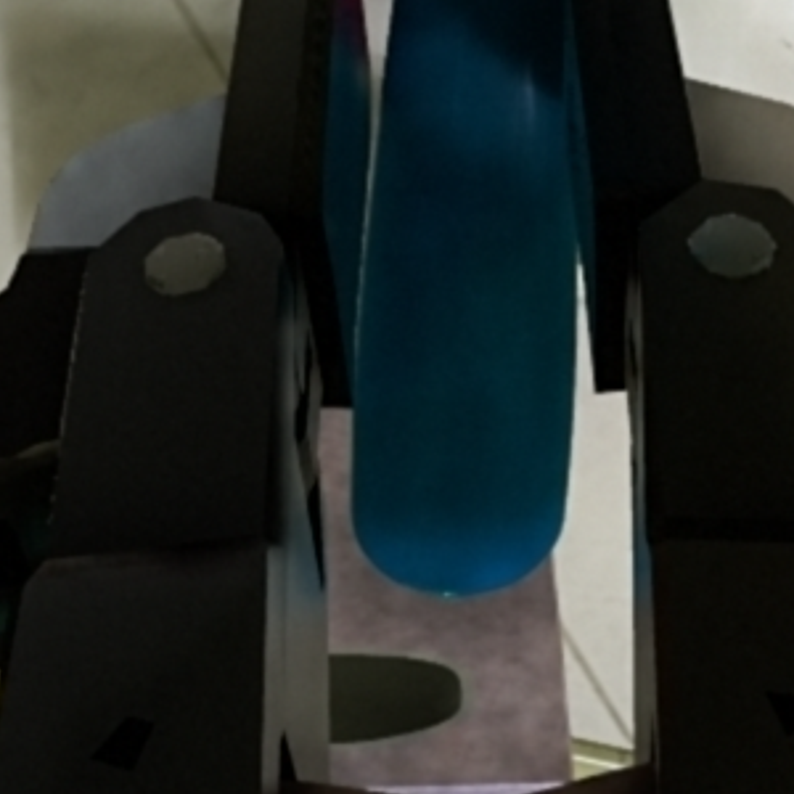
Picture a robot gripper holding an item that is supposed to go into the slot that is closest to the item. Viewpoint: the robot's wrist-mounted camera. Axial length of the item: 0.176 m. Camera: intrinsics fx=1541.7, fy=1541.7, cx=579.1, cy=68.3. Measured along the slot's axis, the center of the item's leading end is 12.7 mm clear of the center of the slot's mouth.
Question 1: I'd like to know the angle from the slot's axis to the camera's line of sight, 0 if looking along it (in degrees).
39
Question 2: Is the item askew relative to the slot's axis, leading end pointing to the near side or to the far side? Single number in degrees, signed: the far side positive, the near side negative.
+3
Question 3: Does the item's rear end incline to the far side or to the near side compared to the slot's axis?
near side
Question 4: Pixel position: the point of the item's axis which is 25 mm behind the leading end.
(465, 416)
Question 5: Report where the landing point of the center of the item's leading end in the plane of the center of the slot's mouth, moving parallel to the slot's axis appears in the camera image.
(453, 664)
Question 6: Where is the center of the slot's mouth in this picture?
(338, 697)
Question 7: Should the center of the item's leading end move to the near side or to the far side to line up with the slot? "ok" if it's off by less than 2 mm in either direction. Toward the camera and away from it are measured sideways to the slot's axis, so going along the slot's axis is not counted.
near side
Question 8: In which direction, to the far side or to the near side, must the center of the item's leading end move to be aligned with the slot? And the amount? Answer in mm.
4.1 mm to the near side
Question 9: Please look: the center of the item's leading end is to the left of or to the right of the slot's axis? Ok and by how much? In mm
12.6 mm right
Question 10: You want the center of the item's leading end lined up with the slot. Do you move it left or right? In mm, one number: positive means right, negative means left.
-12.6
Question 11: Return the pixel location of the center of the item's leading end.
(457, 584)
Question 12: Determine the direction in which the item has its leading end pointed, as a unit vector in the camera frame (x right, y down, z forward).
[-0.08, 0.85, 0.52]
